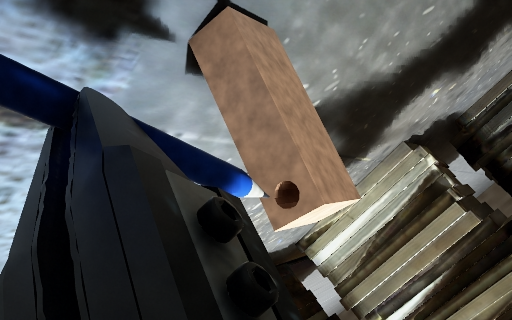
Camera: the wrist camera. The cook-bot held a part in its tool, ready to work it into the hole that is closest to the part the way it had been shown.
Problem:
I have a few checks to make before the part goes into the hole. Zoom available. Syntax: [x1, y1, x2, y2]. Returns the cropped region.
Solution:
[190, 140, 310, 260]
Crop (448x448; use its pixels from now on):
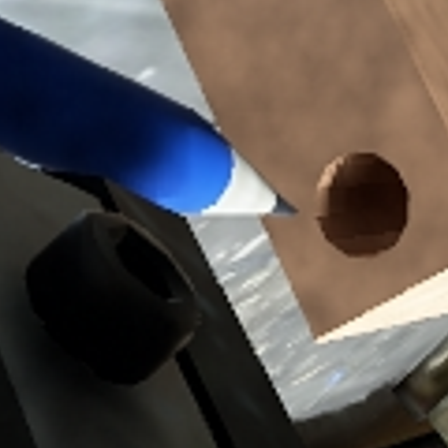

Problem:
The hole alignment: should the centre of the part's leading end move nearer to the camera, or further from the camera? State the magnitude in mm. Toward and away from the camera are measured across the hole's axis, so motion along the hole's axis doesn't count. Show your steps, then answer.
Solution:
Leading end at [294, 213], hole at [361, 205]
Gap along the axis ≈ 10.6 mm
Pushed straight in, it lands at [360, 206]
Its miss has a component of 1.3 px further from the camera
Scale that way ≈ 11.03 px/mm
Offset = 1.3 / 11.03 = 0.1 mm
Answer: Nearer, 0.1 mm

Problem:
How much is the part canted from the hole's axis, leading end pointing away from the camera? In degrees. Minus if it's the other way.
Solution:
-4

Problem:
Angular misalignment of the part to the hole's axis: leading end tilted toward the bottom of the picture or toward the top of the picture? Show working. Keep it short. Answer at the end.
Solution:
Leading end at [294, 213]
20 mm back along its center line: [126, 140]
If it were straight, that would be at [141, 228]
The difference has a component of 90.2 px toward the top of the picture
At about 15.17 px/mm, that's 90.2 / 15.17 = 5.9 mm
Its tail end leans asin(5.9 / 20) = 17° that way, so its leading end points toward the bottom of the picture
Answer: Down

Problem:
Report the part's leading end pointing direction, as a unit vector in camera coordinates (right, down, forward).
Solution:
[0.58, 0.30, 0.76]

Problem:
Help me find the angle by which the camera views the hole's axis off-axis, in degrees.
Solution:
28°

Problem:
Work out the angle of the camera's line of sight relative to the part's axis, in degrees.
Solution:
37°

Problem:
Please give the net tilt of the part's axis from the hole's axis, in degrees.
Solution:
18°
